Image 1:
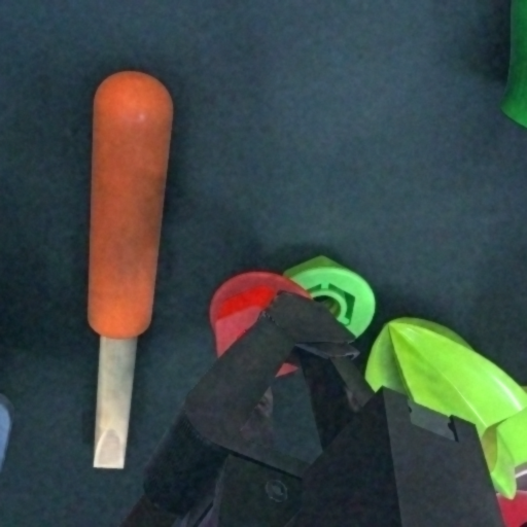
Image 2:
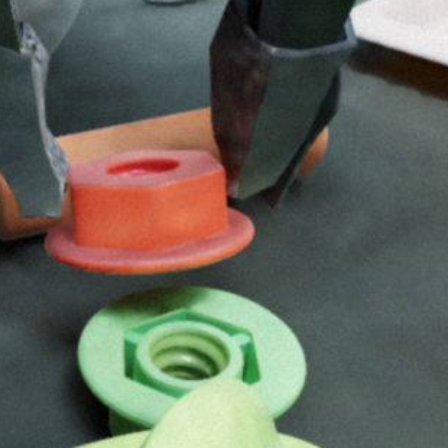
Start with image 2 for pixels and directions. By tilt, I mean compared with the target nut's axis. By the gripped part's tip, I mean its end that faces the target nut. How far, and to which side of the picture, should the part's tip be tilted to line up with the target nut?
6° to the left

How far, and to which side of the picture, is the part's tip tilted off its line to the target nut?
6° to the right

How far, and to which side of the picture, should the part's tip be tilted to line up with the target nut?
6° to the left

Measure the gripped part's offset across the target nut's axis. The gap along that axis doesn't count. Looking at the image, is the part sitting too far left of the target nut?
Yes

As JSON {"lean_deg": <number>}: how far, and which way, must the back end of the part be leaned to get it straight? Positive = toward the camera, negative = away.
{"lean_deg": 15}

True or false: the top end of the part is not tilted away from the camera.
False

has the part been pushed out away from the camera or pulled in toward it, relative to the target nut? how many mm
pushed out away from the camera, 18 mm
